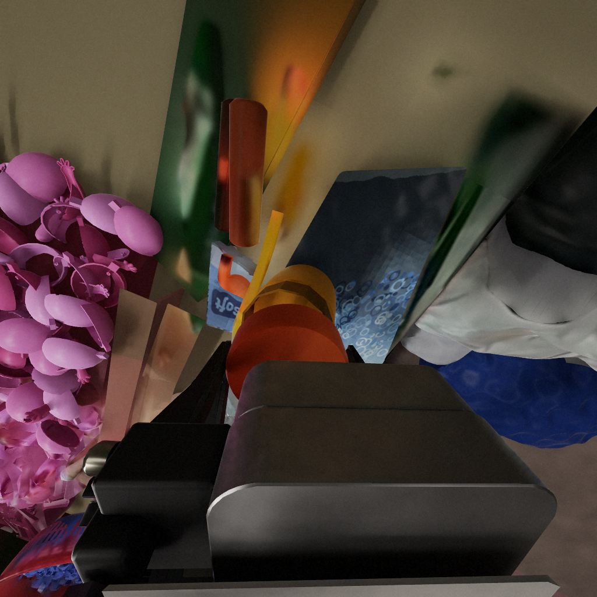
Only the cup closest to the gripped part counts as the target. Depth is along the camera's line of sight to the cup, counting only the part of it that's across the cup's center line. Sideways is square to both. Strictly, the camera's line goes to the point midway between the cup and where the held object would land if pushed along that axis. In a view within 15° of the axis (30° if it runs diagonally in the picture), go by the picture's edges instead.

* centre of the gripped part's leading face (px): [288, 352]
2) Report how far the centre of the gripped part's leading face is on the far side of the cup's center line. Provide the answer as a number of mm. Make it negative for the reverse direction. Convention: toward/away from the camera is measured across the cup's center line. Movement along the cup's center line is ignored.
5
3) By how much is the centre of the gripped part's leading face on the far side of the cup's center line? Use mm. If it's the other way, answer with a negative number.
5
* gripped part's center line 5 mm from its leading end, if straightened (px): [286, 356]
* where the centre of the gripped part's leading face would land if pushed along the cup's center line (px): [291, 343]
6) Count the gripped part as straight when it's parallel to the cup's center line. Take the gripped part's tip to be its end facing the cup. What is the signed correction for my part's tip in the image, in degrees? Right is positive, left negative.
12°
